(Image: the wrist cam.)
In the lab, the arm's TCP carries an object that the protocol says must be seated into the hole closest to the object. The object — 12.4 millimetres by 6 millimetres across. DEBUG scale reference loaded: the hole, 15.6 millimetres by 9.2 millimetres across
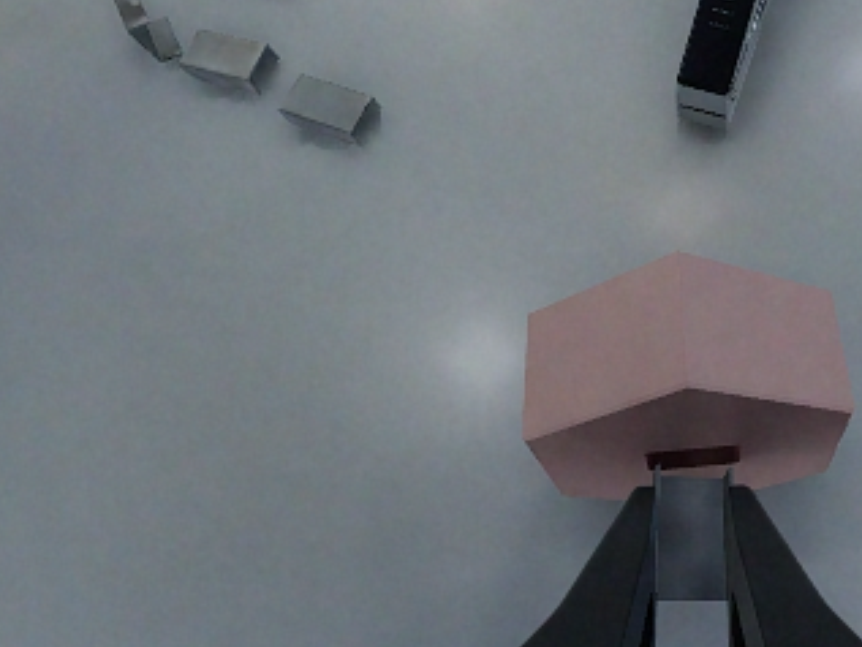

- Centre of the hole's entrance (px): [693, 458]
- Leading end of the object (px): [691, 472]
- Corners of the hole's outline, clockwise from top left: [644, 453], [741, 444], [739, 463], [649, 471]
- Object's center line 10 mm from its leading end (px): [692, 533]
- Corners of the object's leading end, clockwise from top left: [656, 464], [732, 467], [725, 479], [651, 476]
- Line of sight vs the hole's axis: 71°
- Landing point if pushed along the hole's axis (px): [690, 458]
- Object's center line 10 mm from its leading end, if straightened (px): [696, 533]

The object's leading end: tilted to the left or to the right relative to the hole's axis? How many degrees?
4° right

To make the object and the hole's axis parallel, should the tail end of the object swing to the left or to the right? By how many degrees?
4° right

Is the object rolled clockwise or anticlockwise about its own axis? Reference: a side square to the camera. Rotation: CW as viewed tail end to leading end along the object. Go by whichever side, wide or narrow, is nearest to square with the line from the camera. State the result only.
Clockwise

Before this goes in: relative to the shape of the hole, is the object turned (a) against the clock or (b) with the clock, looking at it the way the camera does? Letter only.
b

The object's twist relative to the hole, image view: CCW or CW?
CW
